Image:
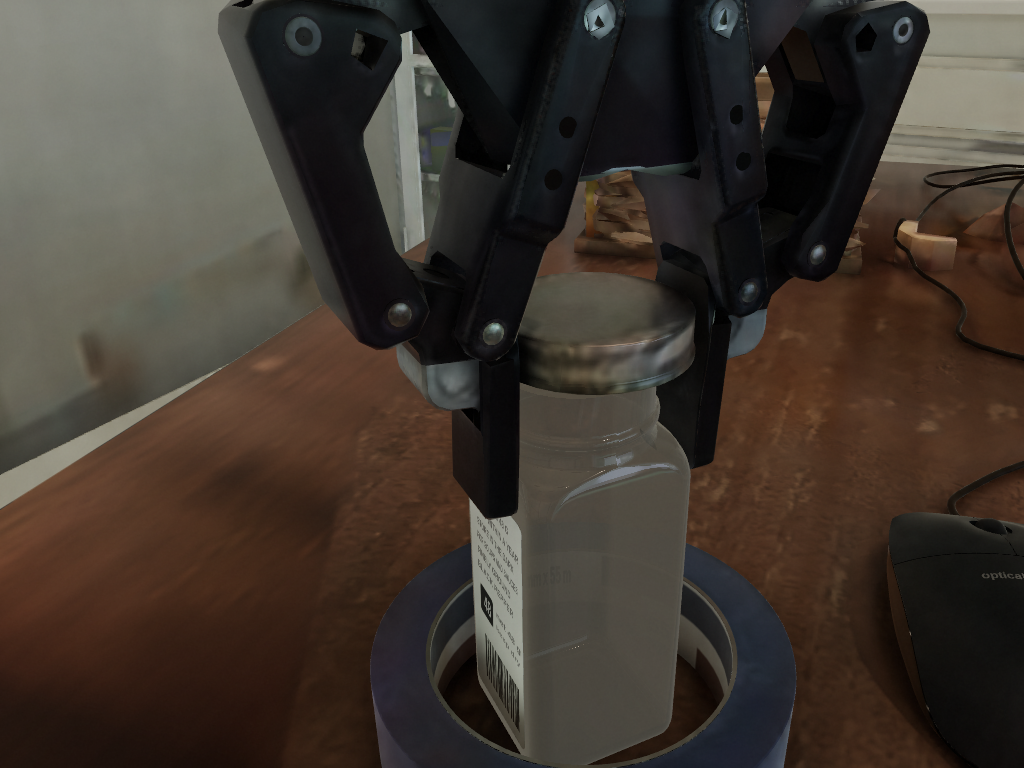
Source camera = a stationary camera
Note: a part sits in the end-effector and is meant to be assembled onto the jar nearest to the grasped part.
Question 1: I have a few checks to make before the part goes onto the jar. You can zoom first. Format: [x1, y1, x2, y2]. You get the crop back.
[420, 190, 730, 500]
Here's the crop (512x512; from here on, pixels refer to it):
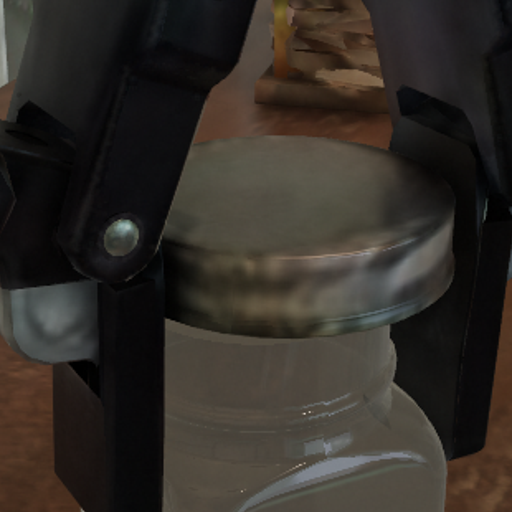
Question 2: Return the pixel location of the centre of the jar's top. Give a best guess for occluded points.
(257, 281)
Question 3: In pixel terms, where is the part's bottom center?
(280, 264)
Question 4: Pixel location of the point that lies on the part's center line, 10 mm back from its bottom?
(282, 193)
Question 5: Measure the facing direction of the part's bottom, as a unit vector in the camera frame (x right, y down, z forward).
[0.01, 0.90, 0.44]
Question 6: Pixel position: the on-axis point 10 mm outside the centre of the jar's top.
(258, 214)
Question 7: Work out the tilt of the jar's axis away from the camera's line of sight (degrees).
65°
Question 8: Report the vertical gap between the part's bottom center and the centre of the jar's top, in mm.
5.0 mm
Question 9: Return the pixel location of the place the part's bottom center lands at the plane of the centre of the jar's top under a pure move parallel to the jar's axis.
(280, 298)
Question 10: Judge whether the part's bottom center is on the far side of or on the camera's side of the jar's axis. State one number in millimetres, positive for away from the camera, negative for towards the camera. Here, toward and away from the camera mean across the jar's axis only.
-5.2
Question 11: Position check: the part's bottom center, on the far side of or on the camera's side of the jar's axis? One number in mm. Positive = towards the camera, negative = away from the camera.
+5.2
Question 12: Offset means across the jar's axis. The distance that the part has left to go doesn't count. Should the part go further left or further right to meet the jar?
left
